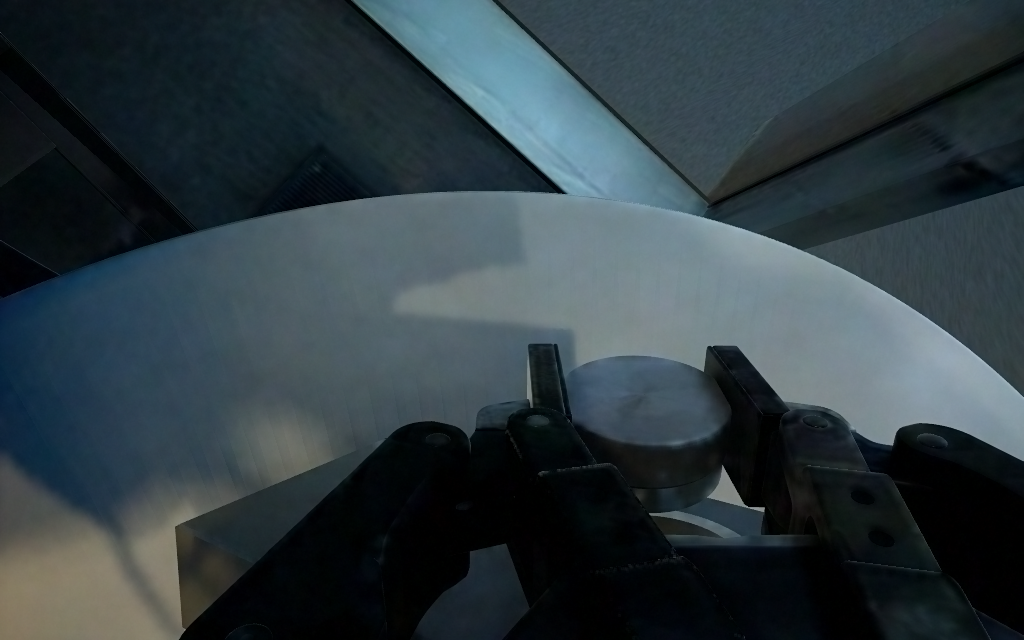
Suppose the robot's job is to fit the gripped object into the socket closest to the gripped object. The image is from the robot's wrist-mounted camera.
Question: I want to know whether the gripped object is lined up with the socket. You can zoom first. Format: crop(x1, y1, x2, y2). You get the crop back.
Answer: crop(490, 280, 850, 640)
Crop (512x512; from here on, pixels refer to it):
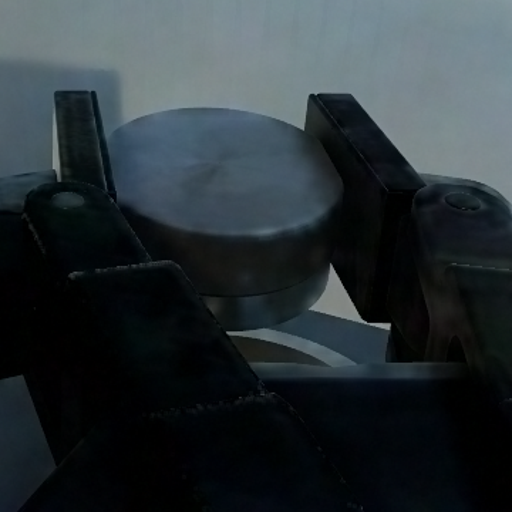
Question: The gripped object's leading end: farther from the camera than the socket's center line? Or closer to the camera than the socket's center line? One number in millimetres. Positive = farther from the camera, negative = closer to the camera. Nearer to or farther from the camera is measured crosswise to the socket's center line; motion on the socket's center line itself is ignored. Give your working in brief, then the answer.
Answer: Leading end at x=210, y=255, socket at x=238, y=391
Gap along the axis ≈ 22.0 mm
Pushed straight in, it lands at x=203, y=377
Its miss has a component of 9.5 px farther from the camera
Scale that way ≈ 2.96 px/mm
Offset = 9.5 / 2.96 = 3.2 mm
Final answer: 3.2
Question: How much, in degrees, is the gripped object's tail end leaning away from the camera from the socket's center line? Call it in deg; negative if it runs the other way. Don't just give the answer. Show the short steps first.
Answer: If it were straight, the gripped object would be seen about 68° from end-on
It's seen about 54° from end-on
Its tail end leans 68 - 54 = 14° closer to the camera, so its leading end points farther from the camera
Final answer: -14
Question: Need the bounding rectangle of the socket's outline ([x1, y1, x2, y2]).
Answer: [115, 334, 367, 464]
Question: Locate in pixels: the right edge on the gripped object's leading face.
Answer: x=329, y=268
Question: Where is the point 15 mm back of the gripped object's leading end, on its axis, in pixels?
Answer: x=215, y=177
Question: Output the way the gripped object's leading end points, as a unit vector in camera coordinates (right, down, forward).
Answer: [0.02, 0.91, 0.42]
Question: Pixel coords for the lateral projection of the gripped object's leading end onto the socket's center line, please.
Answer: x=246, y=266
